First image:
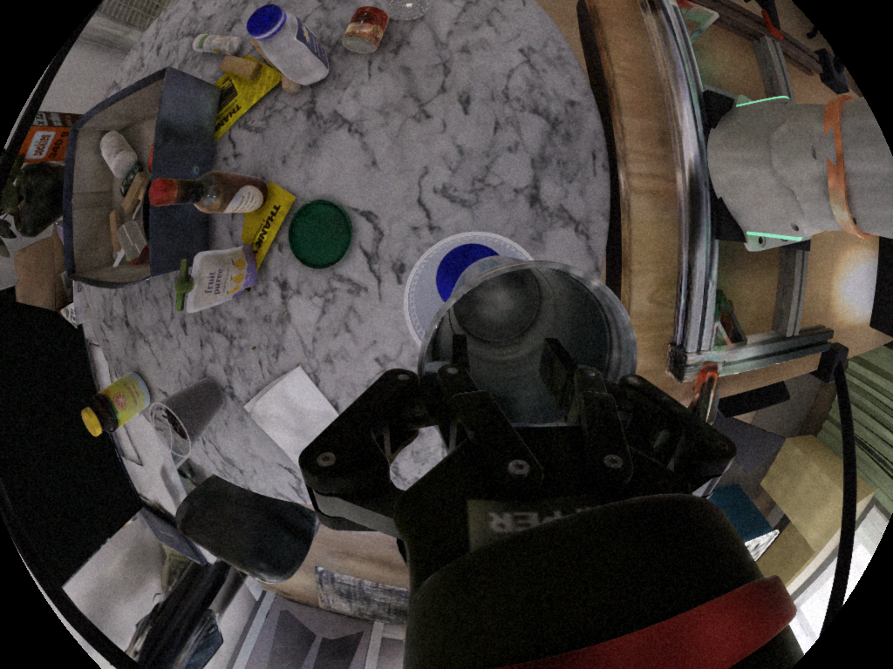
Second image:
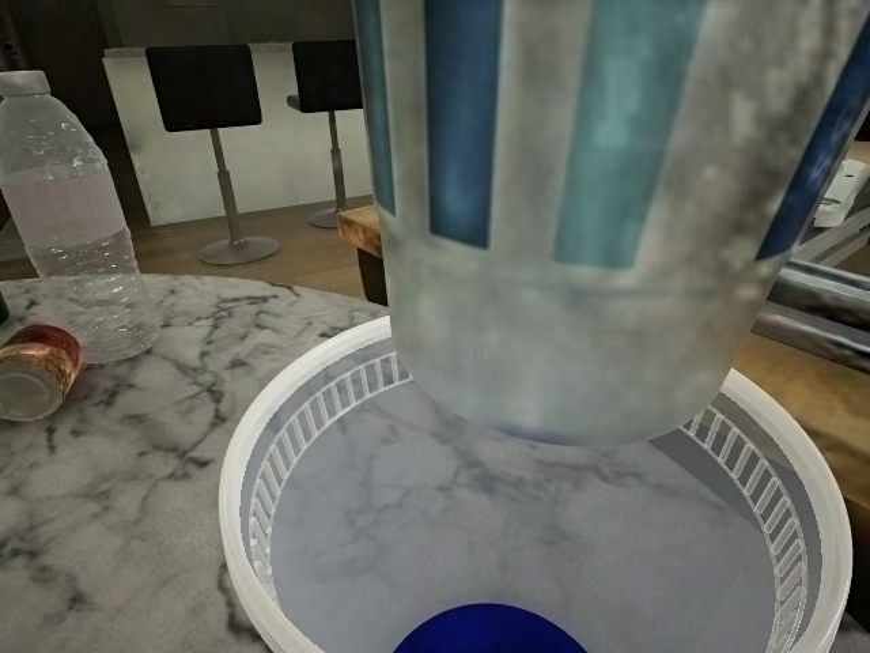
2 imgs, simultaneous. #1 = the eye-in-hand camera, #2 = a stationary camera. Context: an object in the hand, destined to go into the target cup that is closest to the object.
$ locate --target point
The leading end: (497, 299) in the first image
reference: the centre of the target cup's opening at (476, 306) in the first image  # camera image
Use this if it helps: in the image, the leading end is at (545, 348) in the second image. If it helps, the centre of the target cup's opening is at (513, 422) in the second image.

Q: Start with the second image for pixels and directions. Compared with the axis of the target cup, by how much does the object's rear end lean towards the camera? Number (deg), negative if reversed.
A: 1
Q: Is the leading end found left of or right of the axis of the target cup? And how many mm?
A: right, 5.6 mm
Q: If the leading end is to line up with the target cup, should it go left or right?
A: left
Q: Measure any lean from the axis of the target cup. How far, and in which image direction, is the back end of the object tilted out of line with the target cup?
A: 4° to the right
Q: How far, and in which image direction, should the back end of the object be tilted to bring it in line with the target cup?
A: 4° to the left
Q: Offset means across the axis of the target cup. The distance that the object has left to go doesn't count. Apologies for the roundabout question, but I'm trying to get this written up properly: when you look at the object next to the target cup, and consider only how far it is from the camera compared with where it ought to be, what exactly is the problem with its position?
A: It's too far from the camera
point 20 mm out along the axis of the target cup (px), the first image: (477, 312)
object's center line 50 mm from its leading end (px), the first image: (508, 321)
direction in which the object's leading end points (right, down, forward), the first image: [0.01, -0.37, 0.93]
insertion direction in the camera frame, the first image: [0.05, -0.32, 0.95]
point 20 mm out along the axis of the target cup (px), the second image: (517, 339)
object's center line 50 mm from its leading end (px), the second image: (585, 109)
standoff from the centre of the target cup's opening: 8.8 mm
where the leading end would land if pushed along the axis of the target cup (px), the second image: (542, 381)
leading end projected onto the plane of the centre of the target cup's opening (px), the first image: (496, 297)
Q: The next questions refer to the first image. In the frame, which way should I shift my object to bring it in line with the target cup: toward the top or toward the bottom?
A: bottom
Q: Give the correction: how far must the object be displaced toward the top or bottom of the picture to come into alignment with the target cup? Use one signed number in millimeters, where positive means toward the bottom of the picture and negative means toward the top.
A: +7.5 mm
